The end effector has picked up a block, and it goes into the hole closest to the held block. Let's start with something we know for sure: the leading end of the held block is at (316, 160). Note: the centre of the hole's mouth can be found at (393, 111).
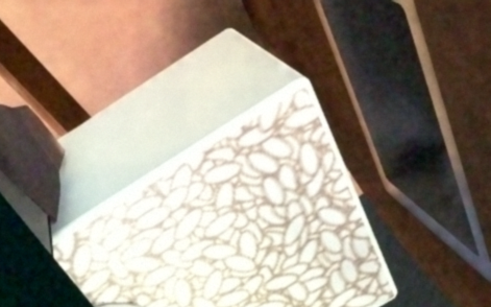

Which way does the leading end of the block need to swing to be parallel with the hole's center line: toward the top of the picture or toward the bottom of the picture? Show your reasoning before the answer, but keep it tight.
Leading end at (316, 160)
30 mm back along its center line: (121, 281)
If it were straight, that would be at (118, 275)
The difference has a component of 6.9 px toward the bottom of the picture
At about 7.38 px/mm, that's 6.9 / 7.38 = 0.9 mm
Its rear end leans asin(0.9 / 30) = 2° that way, so its leading end points toward the top of the picture
So: Down
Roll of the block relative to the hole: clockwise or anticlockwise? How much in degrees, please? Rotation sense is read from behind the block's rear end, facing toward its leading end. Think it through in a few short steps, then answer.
Across its leading end, its midline runs from (265, 46) to (357, 252)
Matched to the hole, that would run from (264, 45) to (359, 254)
So it's rolled about 1° clockwise
So: Clockwise, 1°
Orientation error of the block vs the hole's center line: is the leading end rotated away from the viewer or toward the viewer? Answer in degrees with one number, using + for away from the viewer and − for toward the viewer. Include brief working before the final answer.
If it were straight, the block would be seen about 80° from end-on
It's seen about 78° from end-on
Its rear end leans 80 - 78 = 2° toward the viewer, so its leading end points away from the viewer
So: 2
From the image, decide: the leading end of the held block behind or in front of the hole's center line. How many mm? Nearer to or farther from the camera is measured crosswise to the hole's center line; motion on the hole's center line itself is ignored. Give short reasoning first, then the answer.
Leading end at (316, 160), hole at (393, 111)
Gap along the axis ≈ 10.9 mm
Pushed straight in, it lands at (394, 115)
Its miss has a component of 1.1 px away from the viewer
Scale that way ≈ 2.5 px/mm
Offset = 1.1 / 2.5 = 0.4 mm
So: Behind, 0.4 mm
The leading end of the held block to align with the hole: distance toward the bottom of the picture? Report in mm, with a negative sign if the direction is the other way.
-0.5
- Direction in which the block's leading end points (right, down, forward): [0.84, -0.53, -0.13]
